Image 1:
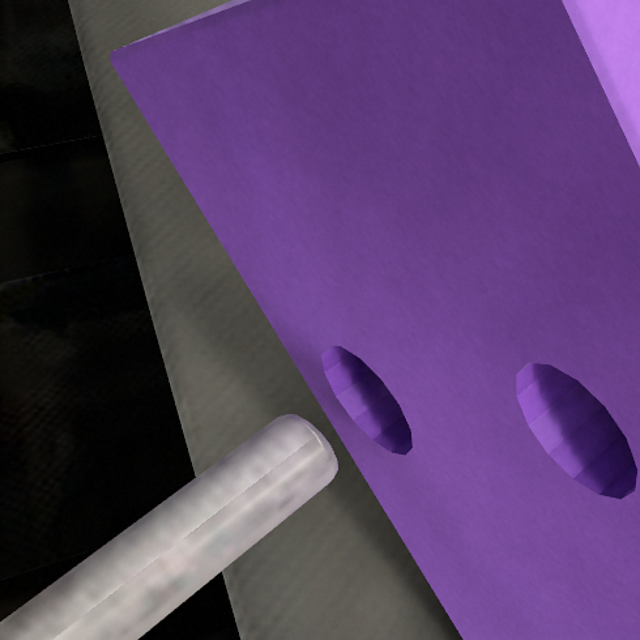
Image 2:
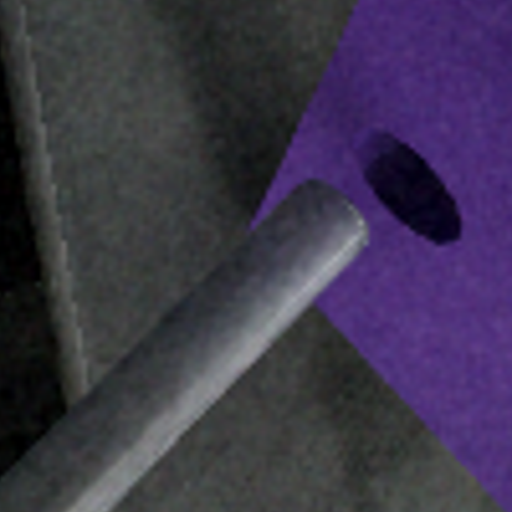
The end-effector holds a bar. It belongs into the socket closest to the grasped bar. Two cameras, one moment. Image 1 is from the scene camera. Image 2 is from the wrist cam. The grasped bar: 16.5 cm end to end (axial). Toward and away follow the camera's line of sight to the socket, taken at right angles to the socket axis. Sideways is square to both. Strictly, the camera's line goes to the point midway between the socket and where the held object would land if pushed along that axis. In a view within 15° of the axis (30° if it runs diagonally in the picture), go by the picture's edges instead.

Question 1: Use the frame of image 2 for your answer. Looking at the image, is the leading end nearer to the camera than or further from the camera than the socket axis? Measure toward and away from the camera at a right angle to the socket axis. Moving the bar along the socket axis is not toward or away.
Further
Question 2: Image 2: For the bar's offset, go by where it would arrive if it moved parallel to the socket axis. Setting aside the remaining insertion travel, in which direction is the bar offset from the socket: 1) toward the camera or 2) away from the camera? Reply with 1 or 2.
2
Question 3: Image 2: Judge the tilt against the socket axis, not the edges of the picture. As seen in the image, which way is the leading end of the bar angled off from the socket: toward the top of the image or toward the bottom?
top
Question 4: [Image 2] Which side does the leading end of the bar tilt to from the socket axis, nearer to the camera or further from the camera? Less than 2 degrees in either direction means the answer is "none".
none
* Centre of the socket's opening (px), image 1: (366, 400)
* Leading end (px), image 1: (314, 442)
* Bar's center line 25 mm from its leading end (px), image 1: (97, 607)
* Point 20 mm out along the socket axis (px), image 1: (200, 521)
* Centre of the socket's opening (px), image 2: (405, 186)
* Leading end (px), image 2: (340, 206)
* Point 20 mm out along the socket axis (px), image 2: (260, 311)
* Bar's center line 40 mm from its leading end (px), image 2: (58, 490)
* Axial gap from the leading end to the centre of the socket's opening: 6.0 mm
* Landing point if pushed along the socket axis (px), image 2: (382, 170)
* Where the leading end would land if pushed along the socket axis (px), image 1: (359, 408)
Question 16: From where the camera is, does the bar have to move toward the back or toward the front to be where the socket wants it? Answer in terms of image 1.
front
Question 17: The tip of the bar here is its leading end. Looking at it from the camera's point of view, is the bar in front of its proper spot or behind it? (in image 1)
behind
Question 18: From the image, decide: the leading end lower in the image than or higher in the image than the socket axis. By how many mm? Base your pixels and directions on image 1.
Lower, 0.3 mm
